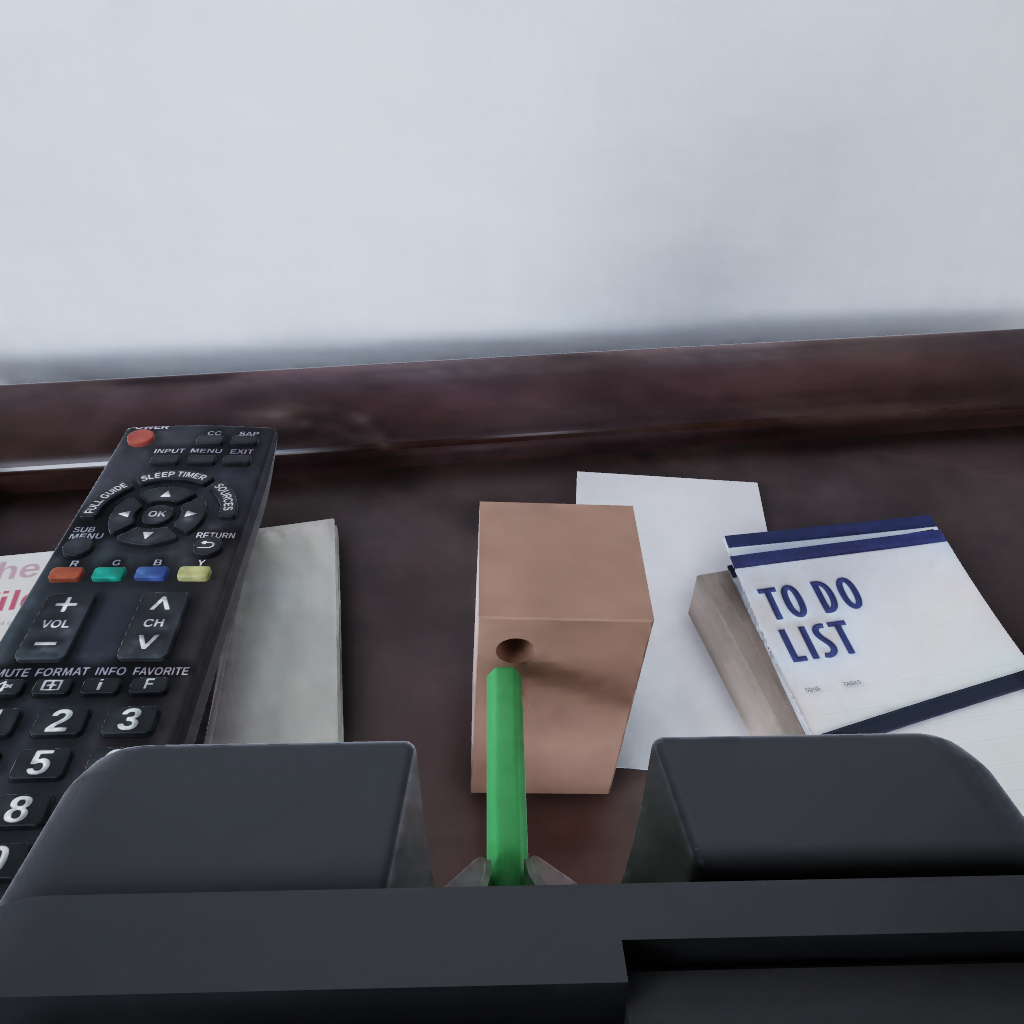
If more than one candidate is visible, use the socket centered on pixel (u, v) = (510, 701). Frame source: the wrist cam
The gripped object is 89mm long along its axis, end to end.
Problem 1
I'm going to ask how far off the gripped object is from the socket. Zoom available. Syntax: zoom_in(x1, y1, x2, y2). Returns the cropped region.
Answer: zoom_in(350, 580, 610, 840)
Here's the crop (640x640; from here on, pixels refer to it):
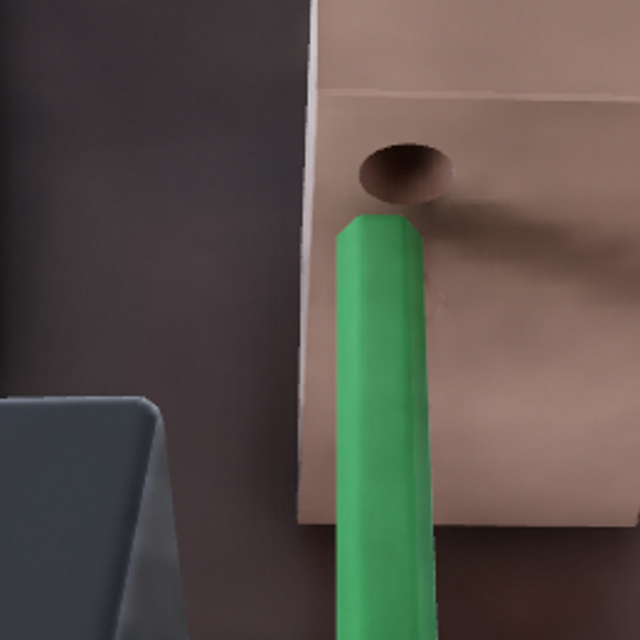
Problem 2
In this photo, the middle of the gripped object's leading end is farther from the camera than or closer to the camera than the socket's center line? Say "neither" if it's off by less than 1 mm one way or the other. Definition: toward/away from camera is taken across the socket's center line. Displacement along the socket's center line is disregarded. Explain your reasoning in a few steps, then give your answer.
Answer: Leading end at [379, 234], socket at [395, 297]
Gap along the axis ≈ 3.7 mm
Pushed straight in, it lands at [378, 201]
Its miss has a component of 96.4 px closer to the camera
Scale that way ≈ 6.42 px/mm
Offset = 96.4 / 6.42 = 15.0 mm
=> Closer
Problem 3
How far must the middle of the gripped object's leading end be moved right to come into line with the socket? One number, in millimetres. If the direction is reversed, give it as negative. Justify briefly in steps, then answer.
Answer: Leading end at [379, 234], socket at [395, 297]
Gap along the axis ≈ 3.7 mm
Pushed straight in, it lands at [378, 201]
Its miss has a component of 14.6 px left
Scale that way ≈ 10.65 px/mm
Offset = 14.6 / 10.65 = 1.4 mm
=> 1.4
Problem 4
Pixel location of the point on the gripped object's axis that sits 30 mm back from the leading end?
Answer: [385, 546]
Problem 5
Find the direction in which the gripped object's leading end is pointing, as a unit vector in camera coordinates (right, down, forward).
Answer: [-0.02, -0.69, 0.72]
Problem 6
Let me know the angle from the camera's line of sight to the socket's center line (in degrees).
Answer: 55°
